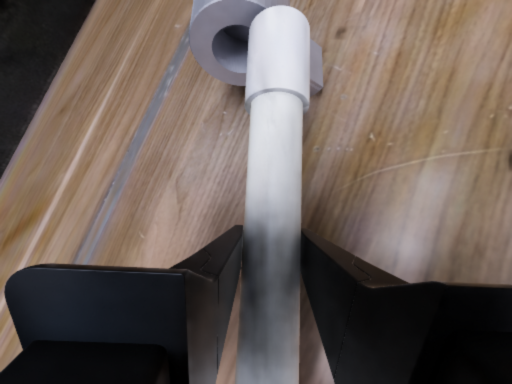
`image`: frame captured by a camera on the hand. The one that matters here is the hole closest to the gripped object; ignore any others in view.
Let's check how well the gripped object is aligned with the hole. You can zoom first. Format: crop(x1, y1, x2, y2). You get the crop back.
crop(130, 0, 430, 300)
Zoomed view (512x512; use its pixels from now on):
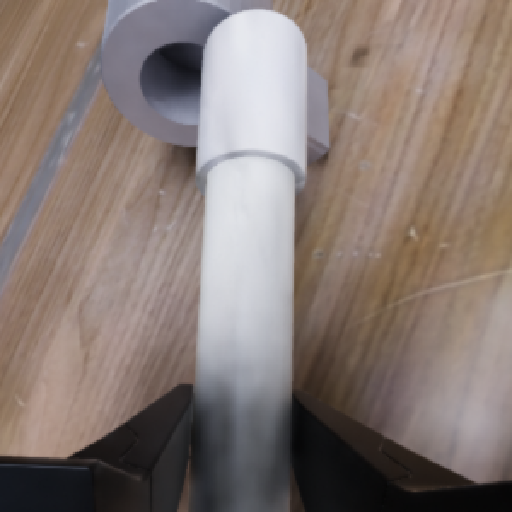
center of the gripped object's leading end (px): (254, 60)
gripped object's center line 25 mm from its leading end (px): (251, 128)
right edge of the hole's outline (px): (234, 91)
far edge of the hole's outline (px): (189, 124)
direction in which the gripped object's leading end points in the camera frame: [0.05, -0.98, 0.17]
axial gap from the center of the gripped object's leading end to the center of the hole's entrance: 0.0038 m
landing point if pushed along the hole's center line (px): (254, 51)
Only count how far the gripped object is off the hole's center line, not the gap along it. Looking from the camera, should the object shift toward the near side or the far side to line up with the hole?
Far side
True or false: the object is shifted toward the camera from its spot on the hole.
True
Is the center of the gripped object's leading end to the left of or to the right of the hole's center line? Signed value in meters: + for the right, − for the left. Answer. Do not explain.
+0.0228
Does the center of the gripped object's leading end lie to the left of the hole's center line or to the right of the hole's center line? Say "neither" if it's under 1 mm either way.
right
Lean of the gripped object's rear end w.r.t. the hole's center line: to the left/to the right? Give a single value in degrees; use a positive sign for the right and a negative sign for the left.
0
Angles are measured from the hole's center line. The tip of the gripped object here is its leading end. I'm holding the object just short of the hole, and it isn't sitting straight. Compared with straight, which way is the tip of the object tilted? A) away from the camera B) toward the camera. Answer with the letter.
B
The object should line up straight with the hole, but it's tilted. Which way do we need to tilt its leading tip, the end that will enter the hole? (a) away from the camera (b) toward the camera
a
